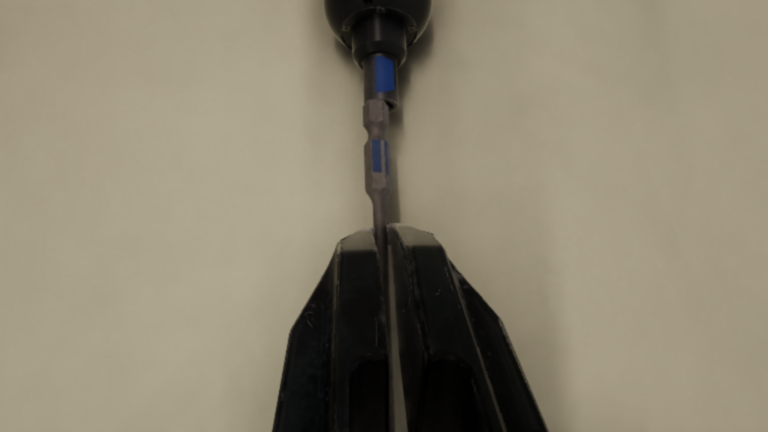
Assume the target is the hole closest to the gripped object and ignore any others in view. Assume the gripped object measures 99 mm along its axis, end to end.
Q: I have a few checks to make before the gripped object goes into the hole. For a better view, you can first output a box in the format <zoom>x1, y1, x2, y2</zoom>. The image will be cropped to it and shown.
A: <zoom>270, 40, 460, 230</zoom>
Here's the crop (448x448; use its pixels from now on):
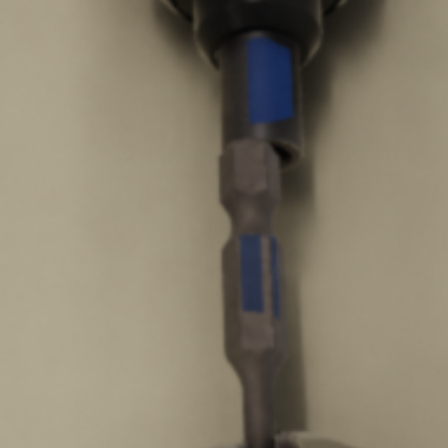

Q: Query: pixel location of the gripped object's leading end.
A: (248, 149)

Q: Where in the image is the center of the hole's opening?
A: (263, 158)

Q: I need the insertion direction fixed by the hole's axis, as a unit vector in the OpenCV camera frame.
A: [-0.03, -0.98, 0.21]

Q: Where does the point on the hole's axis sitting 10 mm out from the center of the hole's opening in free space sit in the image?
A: (265, 232)

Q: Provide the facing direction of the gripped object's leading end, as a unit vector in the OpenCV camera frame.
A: [-0.04, -0.97, 0.25]

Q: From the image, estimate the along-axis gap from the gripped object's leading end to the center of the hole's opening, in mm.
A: 3.0 mm

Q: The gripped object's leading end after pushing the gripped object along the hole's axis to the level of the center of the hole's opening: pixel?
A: (247, 125)

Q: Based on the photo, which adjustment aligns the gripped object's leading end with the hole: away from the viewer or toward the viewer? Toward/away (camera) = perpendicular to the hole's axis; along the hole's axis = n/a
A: Away

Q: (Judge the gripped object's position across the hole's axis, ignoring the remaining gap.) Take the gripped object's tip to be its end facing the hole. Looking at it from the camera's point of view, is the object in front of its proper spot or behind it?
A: front

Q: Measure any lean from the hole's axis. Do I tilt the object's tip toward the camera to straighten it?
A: Yes.

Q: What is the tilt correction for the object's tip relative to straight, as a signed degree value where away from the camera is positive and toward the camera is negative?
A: -2°

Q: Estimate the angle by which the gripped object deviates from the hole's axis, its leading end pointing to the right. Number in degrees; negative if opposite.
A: 0

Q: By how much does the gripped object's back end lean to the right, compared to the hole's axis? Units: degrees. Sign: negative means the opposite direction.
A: 0
